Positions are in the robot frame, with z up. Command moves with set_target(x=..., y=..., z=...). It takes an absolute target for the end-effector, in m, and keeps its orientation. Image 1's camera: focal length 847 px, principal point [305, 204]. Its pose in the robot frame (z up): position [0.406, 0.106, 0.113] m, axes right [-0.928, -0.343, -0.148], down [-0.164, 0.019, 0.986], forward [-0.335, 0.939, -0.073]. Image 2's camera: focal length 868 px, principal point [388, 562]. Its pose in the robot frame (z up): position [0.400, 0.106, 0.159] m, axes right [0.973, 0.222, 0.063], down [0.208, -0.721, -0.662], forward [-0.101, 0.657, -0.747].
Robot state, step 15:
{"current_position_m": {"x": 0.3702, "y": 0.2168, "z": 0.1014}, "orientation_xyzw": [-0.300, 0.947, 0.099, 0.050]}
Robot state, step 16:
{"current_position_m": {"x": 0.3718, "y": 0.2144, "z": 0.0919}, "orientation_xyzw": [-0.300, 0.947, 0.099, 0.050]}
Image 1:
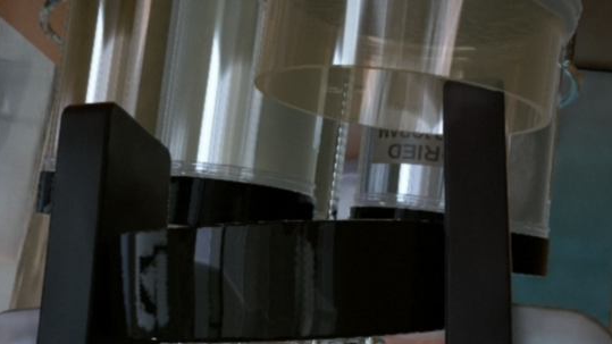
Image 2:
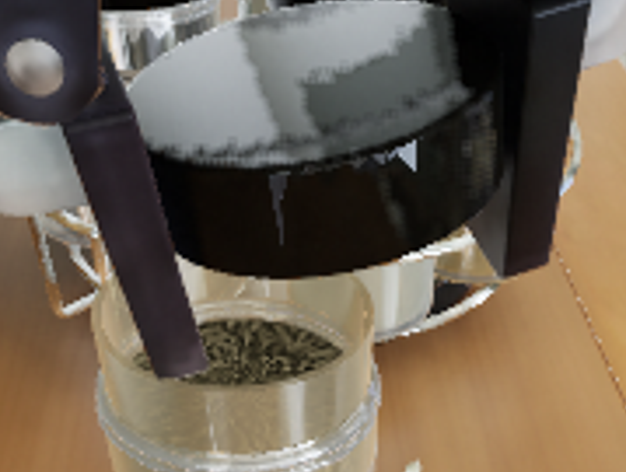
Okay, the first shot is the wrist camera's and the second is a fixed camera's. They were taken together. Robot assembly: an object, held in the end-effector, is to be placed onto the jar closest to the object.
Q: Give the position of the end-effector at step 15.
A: {"x": 0.3702, "y": 0.2168, "z": 0.1014}
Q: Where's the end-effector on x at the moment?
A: 0.3718 m
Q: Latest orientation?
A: [-0.300, 0.947, 0.099, 0.050]
